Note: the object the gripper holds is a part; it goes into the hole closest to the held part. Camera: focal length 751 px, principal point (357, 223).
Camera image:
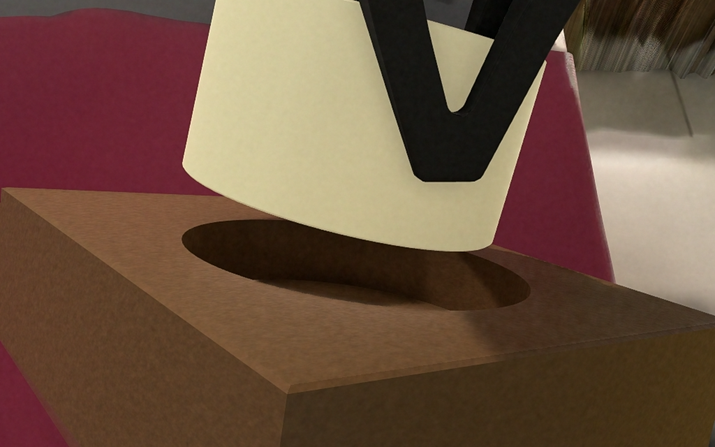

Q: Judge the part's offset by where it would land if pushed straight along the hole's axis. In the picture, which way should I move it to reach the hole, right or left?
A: right
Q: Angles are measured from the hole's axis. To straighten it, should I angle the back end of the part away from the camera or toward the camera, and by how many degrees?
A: Away from the camera, 3 degrees
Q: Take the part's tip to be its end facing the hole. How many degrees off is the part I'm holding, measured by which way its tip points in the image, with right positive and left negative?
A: -6°
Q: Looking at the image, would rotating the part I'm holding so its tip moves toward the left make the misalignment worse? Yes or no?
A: Yes
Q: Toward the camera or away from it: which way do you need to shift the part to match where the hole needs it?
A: Toward
